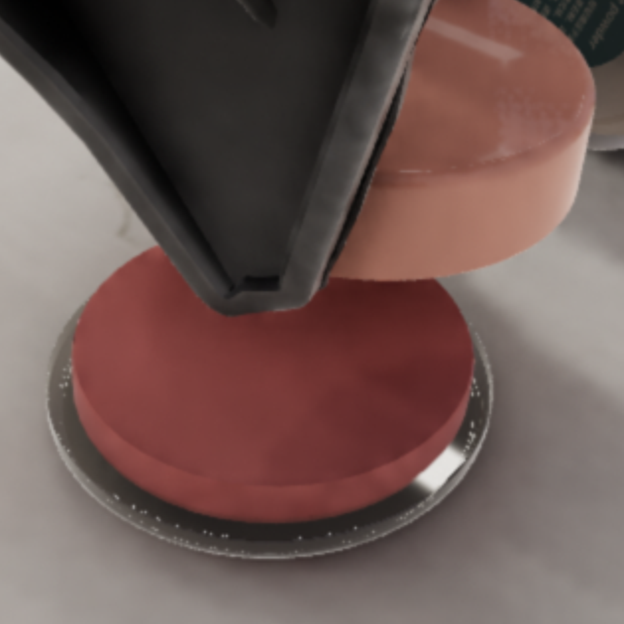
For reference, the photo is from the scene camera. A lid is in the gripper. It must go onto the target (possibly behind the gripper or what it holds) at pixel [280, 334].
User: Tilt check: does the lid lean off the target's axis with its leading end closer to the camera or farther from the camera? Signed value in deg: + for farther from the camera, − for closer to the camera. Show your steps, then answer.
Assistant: If it were straight, the lid would be seen about 58° from end-on
It's seen about 58° from end-on
Its upper end leans 58 - 58 = 0°
Final answer: 0

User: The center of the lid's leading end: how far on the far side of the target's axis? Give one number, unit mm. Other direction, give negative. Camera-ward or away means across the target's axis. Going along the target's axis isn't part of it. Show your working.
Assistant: Leading end at (364, 142), target at (280, 334)
Gap along the axis ≈ 17.7 mm
Pushed straight on, it lands at (352, 252)
Its miss has a component of 87.3 px farther from the camera
Scale that way ≈ 4.91 px/mm
Offset = 87.3 / 4.91 = 17.8 mm
Final answer: 17.8

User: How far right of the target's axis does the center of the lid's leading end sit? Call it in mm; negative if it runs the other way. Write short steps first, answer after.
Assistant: Leading end at (364, 142), target at (280, 334)
Gap along the axis ≈ 17.7 mm
Pushed straight on, it lands at (352, 252)
Its miss has a component of 64.6 px right
Scale that way ≈ 7.8 px/mm
Offset = 64.6 / 7.8 = 8.3 mm
Final answer: 8.3
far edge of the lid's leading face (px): (368, 40)
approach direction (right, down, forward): [-0.15, 0.81, 0.56]
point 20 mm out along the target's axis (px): (288, 201)
